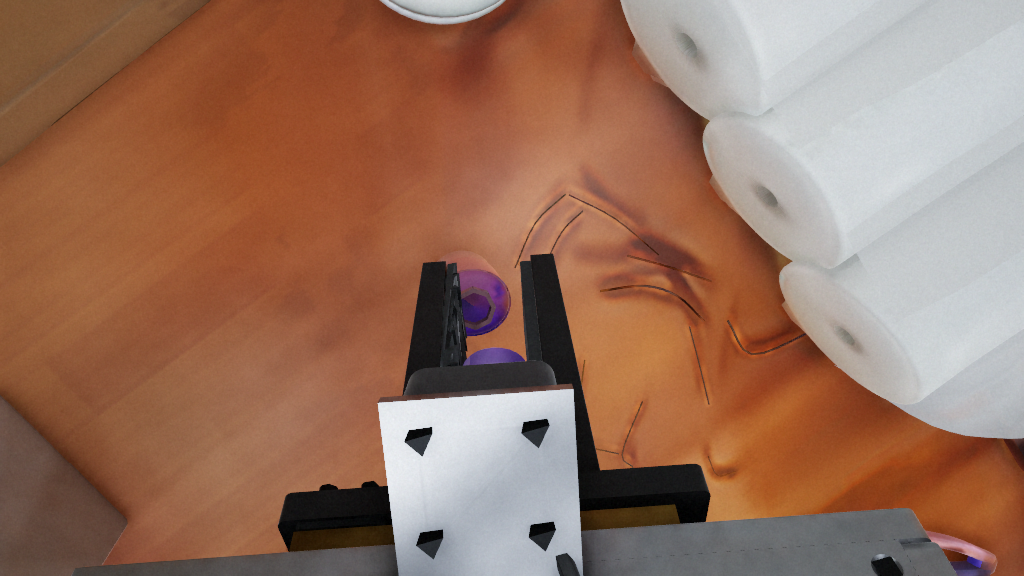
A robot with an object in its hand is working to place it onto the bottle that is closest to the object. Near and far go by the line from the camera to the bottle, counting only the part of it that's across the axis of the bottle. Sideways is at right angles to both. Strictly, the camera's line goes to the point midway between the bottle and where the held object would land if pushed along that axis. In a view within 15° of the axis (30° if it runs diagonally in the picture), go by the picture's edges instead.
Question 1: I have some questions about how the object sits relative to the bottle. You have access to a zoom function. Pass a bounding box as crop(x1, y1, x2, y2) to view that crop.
crop(410, 240, 610, 440)
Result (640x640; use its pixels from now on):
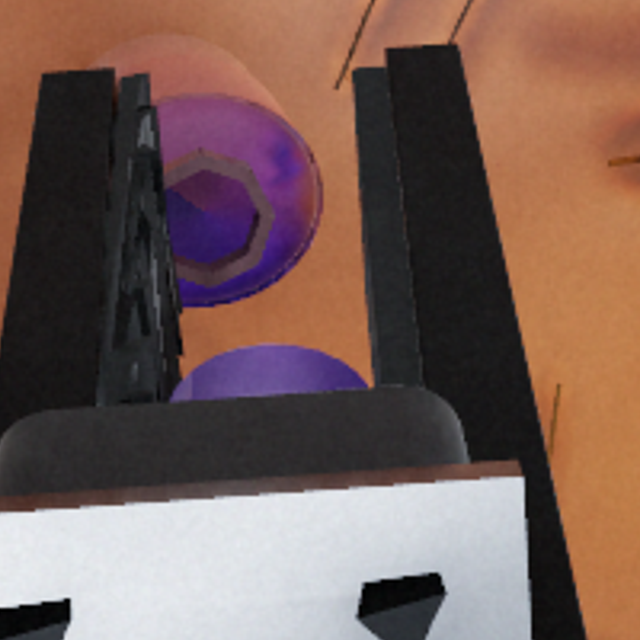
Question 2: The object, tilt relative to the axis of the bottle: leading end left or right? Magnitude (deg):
Right, 13°
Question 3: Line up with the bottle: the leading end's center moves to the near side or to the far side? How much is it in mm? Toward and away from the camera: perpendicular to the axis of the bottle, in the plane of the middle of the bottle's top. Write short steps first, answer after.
Leading end at (271, 409), bottle at (207, 221)
Gap along the axis ≈ 35.9 mm
Pushed straight on, it lands at (228, 297)
Its miss has a component of 78.2 px to the far side
Scale that way ≈ 9.64 px/mm
Offset = 78.2 / 9.64 = 8.1 mm
Final answer: Near side, 8.1 mm
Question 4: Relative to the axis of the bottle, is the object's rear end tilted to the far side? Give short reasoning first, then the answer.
Leading end at (271, 409)
10 mm back along its center line: (274, 493)
If it were straight, that would be at (286, 447)
The difference has a component of 42.5 px to the far side
At about 11.67 px/mm, that's 42.5 / 11.67 = 3.6 mm
Its rear end leans asin(3.6 / 10) = 21° that way, so its leading end points to the near side
Final answer: Yes
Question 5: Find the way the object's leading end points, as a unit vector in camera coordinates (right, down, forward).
[-0.04, -0.59, 0.80]
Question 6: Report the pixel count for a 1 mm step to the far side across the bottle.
9.7
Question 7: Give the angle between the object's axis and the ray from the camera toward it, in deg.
43°
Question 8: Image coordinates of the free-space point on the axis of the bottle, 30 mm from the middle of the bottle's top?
(239, 301)
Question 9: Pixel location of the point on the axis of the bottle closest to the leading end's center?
(247, 320)
